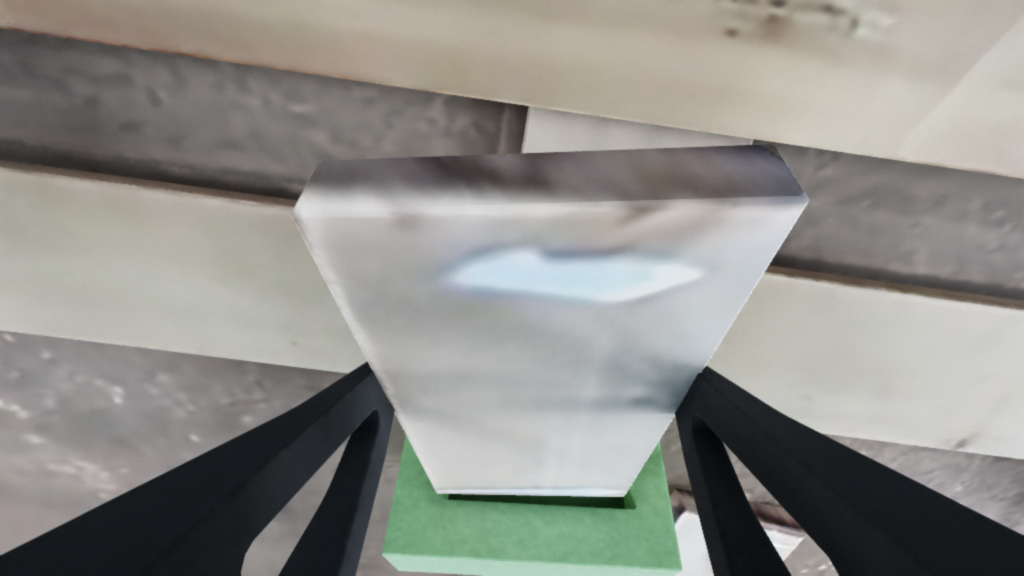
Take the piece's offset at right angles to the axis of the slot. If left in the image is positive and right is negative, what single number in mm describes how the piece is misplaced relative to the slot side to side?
+4.9 mm
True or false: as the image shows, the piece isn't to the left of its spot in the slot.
False
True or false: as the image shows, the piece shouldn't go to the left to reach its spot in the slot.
True
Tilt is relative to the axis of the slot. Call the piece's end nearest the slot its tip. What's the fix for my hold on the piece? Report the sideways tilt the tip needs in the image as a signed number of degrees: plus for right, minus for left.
-3.1°
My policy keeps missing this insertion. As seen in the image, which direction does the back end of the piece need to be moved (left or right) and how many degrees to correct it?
Right, 3.1 degrees
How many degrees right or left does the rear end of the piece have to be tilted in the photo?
3.1° right.
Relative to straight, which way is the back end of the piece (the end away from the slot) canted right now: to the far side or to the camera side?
Camera side
